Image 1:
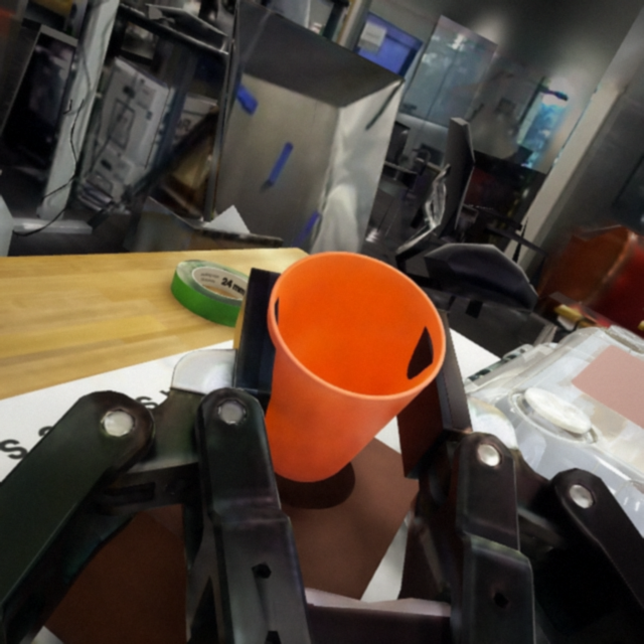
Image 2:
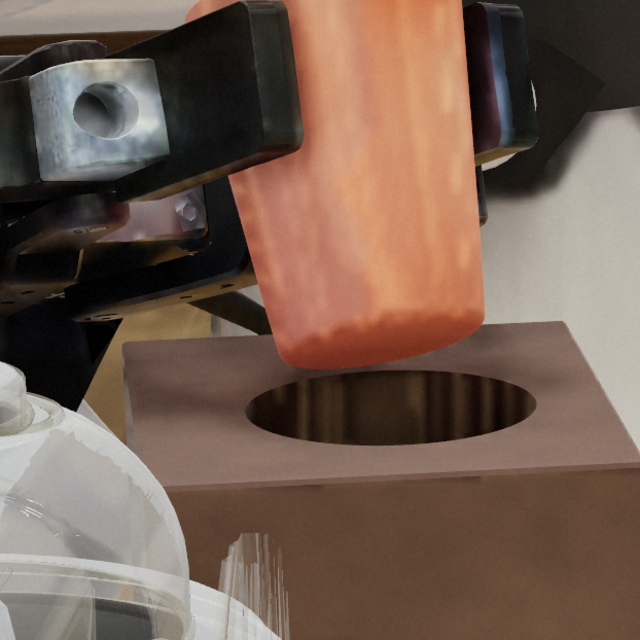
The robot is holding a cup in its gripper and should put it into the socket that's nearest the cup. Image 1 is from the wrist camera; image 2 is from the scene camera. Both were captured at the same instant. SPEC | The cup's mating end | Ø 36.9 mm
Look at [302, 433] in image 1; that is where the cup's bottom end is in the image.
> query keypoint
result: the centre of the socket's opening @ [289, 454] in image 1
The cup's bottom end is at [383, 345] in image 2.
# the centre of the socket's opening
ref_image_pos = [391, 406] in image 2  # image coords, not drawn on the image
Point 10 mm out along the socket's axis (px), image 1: [302, 427]
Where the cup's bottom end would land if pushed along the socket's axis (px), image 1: [290, 457]
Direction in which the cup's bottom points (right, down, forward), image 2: [0.18, 0.97, -0.15]
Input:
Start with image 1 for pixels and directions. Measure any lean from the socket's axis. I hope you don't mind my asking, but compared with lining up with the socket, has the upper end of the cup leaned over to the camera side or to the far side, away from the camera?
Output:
Camera side
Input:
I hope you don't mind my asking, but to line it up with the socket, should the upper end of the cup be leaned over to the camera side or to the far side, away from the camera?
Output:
Far side
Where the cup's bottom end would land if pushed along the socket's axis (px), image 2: [385, 405]
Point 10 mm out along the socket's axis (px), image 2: [389, 338]
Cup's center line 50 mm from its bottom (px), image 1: [358, 324]
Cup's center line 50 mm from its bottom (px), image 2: [323, 9]
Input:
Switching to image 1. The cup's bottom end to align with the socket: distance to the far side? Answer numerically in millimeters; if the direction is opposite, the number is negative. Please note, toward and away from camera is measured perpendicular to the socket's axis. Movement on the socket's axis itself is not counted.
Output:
+0.7
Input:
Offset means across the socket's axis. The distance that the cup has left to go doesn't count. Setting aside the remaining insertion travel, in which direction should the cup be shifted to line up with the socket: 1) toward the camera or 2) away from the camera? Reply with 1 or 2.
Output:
2
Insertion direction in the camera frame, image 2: [0.02, 0.96, 0.28]
